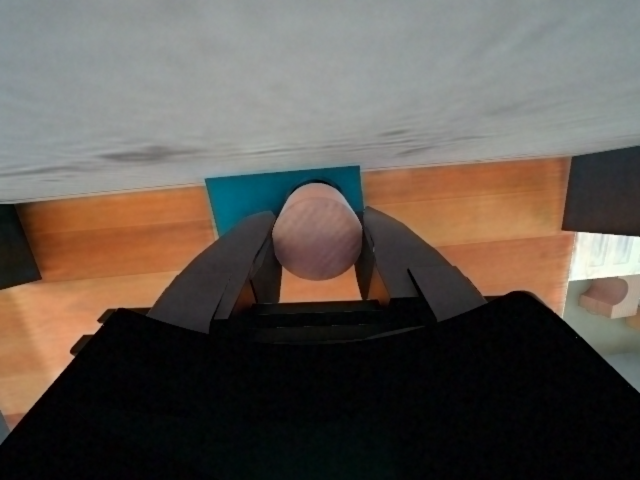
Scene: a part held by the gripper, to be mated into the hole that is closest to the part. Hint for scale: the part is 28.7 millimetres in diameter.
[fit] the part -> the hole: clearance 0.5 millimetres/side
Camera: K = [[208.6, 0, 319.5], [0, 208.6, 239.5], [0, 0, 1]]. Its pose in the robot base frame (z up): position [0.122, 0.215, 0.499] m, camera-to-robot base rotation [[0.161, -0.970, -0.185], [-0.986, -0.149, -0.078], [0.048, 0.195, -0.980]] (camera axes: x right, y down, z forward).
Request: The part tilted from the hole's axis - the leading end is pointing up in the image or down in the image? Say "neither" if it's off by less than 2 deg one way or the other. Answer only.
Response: Up
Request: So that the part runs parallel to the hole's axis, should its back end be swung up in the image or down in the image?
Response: Up
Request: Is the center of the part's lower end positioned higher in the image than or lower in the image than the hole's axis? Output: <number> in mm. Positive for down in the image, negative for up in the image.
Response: 2.9
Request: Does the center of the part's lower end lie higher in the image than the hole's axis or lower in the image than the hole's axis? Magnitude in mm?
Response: 2.9 mm lower
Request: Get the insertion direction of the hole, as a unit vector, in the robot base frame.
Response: [0.00, 0.00, -1.00]
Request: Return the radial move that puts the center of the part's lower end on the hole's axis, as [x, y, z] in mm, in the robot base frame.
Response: [2.8, 0.6, 0.0]
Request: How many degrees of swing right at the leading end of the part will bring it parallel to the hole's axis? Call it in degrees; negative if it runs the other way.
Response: -1
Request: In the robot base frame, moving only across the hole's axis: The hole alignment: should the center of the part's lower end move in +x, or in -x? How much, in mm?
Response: 2.8 mm +x
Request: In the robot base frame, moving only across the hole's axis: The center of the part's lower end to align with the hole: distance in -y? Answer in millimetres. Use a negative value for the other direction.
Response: -0.6
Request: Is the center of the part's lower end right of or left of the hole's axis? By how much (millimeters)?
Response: 0.2 mm right
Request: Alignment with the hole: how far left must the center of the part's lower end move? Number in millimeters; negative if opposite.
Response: 0.2
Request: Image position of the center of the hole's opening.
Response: (315,209)
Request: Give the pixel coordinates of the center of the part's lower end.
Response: (316,216)
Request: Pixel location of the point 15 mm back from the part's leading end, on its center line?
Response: (317,227)
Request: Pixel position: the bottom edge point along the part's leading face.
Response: (316,246)
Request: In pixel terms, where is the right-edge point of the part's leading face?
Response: (349,216)
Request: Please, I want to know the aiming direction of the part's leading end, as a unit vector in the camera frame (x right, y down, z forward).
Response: [-0.03, -0.39, 0.92]
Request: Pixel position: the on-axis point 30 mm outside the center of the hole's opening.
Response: (318,213)
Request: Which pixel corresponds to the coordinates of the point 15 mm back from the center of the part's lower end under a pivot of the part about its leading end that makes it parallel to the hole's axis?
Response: (317,219)
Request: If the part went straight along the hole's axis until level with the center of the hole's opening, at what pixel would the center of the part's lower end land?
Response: (316,215)
